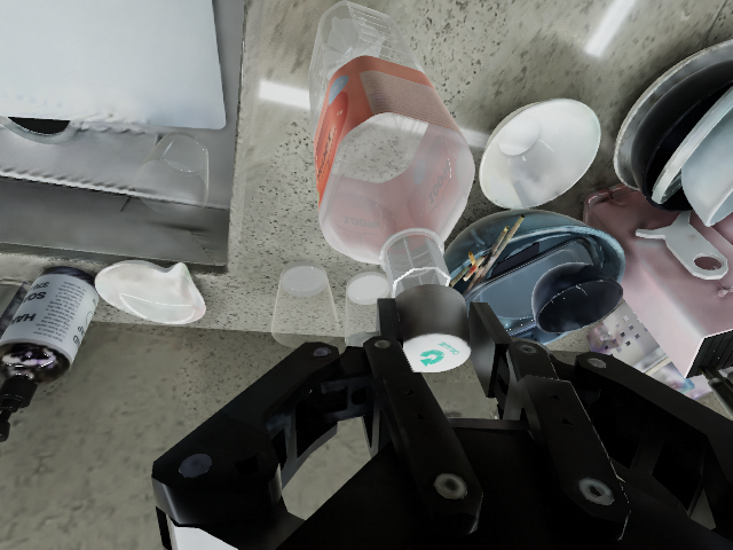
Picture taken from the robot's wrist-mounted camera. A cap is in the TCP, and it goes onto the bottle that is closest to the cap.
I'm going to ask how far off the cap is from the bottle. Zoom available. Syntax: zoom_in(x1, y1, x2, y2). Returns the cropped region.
zoom_in(350, 220, 490, 360)
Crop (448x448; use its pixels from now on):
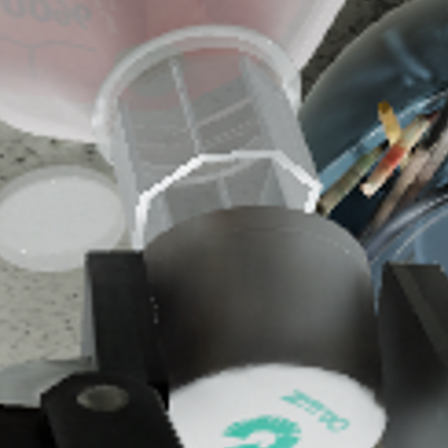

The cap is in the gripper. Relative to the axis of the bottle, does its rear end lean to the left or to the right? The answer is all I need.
left

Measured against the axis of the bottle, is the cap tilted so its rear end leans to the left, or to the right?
left

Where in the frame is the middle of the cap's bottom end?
(246, 282)

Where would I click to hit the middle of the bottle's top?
(225, 216)

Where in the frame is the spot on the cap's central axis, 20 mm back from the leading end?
(259, 409)

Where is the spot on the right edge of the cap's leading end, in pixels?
(370, 263)

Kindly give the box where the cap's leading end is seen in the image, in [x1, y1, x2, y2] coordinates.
[126, 203, 369, 351]

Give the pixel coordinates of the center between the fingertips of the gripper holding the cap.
(253, 323)

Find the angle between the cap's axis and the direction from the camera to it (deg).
53 deg

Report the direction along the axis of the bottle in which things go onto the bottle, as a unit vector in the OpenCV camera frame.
[-0.13, -0.72, 0.68]

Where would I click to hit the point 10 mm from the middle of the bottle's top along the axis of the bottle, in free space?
(241, 271)

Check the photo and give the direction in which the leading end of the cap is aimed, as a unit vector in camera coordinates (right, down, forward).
[0.02, -0.74, 0.67]

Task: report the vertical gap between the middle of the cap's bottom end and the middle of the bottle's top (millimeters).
12 mm

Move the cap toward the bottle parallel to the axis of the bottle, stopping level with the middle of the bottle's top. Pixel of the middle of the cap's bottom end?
(227, 217)
